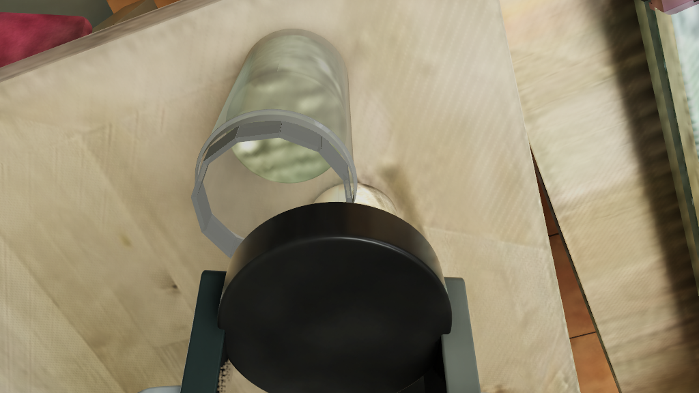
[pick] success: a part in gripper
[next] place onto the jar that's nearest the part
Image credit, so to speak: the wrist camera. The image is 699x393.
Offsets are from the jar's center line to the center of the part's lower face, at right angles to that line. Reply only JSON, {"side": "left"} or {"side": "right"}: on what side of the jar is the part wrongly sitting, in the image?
{"side": "right"}
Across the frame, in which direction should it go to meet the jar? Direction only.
left
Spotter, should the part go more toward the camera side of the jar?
Yes
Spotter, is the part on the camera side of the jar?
No
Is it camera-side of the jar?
No.
